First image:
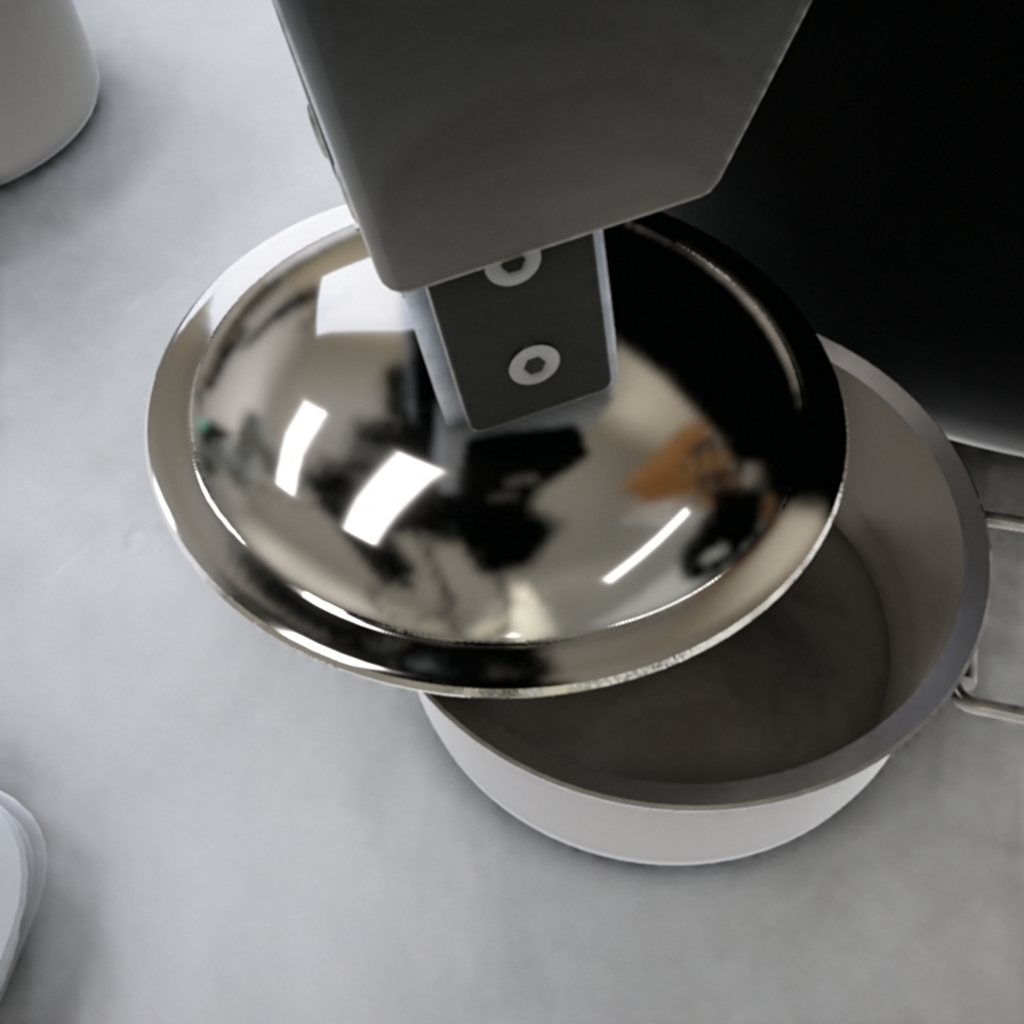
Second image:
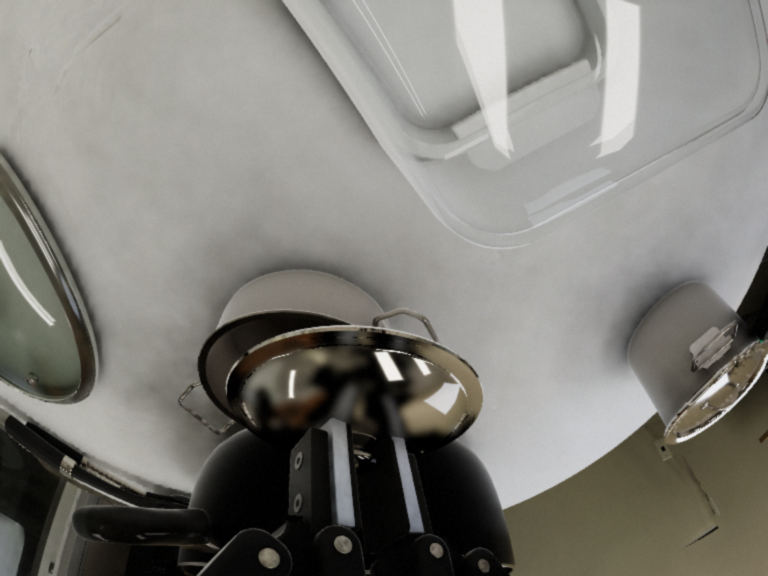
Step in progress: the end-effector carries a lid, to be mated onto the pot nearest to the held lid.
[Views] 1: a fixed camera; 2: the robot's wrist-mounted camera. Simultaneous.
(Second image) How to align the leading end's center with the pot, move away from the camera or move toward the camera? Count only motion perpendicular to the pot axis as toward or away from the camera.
away

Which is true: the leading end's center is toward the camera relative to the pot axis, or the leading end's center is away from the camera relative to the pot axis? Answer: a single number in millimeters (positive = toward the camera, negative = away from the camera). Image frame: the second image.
+12.7

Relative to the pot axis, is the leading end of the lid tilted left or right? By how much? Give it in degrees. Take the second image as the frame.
1.3° right

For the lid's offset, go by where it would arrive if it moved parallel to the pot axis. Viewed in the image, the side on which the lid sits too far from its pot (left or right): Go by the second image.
Right

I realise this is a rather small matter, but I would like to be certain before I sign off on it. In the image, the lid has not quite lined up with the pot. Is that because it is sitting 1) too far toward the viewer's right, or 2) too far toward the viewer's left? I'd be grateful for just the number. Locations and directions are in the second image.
1

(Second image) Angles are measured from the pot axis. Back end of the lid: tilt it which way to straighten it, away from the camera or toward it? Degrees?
Toward the camera, 4.3°

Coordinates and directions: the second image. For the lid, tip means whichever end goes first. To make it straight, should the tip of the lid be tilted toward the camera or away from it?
The tip should be tilted 4.3° away from the camera.

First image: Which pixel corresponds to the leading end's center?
(499,401)

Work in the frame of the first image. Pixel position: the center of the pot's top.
(670,511)

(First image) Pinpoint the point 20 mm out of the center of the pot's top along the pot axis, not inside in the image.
(680,422)

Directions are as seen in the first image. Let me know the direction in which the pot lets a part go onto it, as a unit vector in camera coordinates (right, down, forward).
[0.05, 0.59, 0.80]

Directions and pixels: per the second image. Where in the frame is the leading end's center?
(354,410)

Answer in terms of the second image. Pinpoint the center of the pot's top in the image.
(299,392)

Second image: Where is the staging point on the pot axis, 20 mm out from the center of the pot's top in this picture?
(294,431)

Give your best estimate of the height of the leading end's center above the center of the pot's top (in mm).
16.0

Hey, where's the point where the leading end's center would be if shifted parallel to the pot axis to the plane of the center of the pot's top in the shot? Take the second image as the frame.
(353,378)

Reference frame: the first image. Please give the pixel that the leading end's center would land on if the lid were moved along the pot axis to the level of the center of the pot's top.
(505,471)
